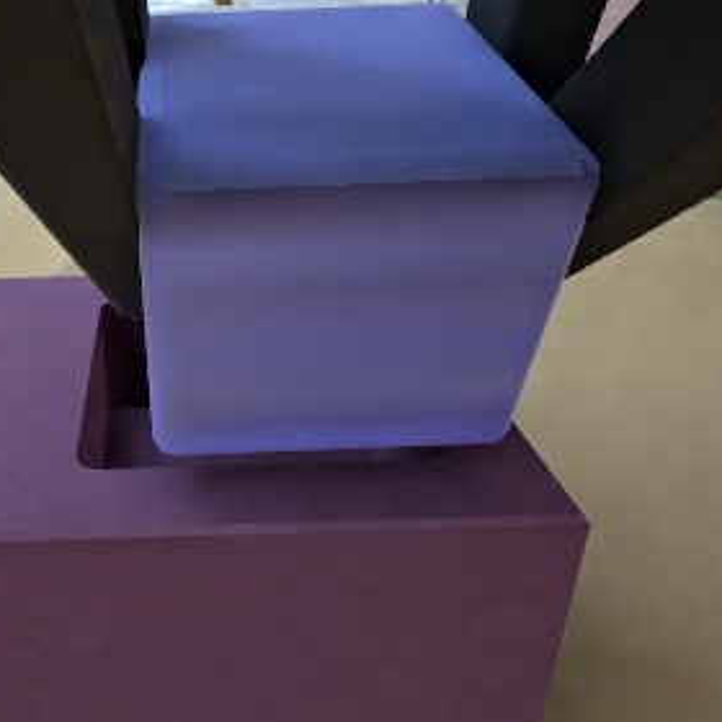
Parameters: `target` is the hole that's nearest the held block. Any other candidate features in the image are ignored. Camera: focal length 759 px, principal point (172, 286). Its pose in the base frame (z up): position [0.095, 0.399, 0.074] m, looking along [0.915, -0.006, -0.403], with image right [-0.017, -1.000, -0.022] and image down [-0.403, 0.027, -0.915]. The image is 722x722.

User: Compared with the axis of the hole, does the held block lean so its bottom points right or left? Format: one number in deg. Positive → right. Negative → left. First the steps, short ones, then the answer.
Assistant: Bottom at (302, 332)
20 mm back along its center line: (321, 144)
If it were straight, that would be at (313, 122)
The difference has a component of 6.3 px right
At about 12.38 px/mm, that's 6.3 / 12.38 = 0.5 mm
Its top leans asin(0.5 / 20) = 1° that way, so its bottom points left
So: -1
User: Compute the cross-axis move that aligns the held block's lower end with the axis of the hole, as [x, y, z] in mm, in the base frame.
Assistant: [4.6, 5.1, 0.0]
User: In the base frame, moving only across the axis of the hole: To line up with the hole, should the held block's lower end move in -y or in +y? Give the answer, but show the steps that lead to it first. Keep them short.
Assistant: Move right ≈ -5.8 mm, along [-0.15, -0.99, 0.00]
Move away from the camera ≈ 3.8 mm, along [0.99, -0.15, 0.00]
y: -5.8 × -0.99 + 3.8 × -0.15 = 5.2 mm
So: +y
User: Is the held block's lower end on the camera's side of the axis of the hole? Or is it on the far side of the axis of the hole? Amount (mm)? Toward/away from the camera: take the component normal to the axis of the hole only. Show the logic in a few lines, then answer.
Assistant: Bottom at (302, 332), hole at (242, 365)
Gap along the axis ≈ 6.1 mm
Pushed straight in, it lands at (299, 387)
Its miss has a component of 19.1 px towards the camera
Scale that way ≈ 5.02 px/mm
Offset = 19.1 / 5.02 = 3.8 mm
So: camera's side, 3.8 mm
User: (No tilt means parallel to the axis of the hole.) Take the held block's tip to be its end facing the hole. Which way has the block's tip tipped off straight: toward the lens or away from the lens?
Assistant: Away from the lens, by 15°.
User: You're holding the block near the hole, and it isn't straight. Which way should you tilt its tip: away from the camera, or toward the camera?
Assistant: toward
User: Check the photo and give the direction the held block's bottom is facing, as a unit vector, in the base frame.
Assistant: [0.25, -0.01, -0.97]
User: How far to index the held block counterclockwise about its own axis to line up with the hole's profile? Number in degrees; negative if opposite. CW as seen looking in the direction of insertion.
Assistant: 0
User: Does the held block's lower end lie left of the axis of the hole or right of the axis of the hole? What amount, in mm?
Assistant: right, 5.8 mm
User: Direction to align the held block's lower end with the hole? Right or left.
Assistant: left
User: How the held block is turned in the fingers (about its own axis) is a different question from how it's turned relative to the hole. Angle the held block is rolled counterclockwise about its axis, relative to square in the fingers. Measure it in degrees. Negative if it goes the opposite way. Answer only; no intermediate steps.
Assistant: +1
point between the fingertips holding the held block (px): (305, 263)
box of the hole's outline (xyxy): [73, 294, 451, 470]
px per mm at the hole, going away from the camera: 4.8
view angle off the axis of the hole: 60°
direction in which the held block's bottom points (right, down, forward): [0.03, 0.78, 0.62]
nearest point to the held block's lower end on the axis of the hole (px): (243, 312)
